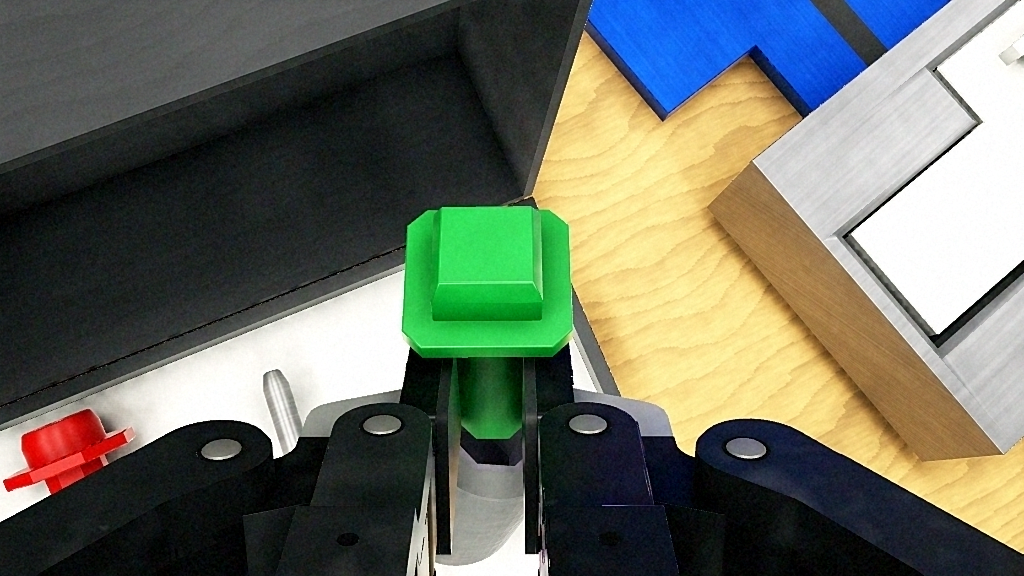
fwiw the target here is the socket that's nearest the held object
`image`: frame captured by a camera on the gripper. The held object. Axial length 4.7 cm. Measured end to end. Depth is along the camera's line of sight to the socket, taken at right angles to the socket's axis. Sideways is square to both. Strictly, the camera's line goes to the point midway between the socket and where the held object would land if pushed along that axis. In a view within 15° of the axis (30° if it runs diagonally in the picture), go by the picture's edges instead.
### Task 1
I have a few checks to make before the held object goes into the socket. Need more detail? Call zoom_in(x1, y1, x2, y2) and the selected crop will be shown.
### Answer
zoom_in(400, 196, 780, 576)
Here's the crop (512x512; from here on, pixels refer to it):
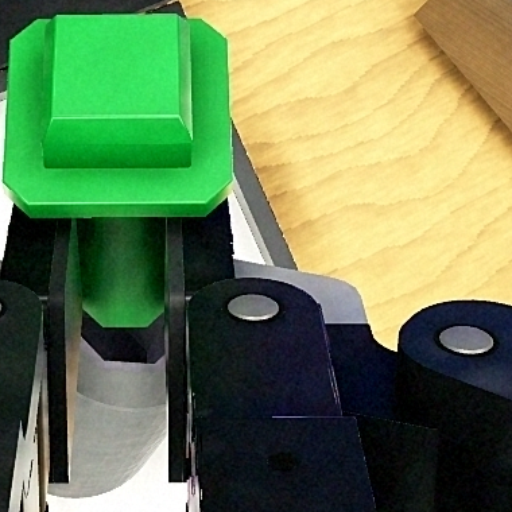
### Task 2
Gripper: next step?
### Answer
Tilt the held object's tail end 13 degrees right, pivoting on its leading end. Shift the held object 1.9 mm right and 3.3 mm farther from the camera. Then push it straight in.
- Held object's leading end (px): (125, 280)
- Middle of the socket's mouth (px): (129, 303)
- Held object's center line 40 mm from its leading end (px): (117, 101)
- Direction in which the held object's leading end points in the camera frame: [0.01, 0.55, 0.84]
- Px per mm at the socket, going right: 7.5
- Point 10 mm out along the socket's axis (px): (144, 276)
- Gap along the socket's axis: 13.3 mm
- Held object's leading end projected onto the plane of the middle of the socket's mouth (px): (106, 317)
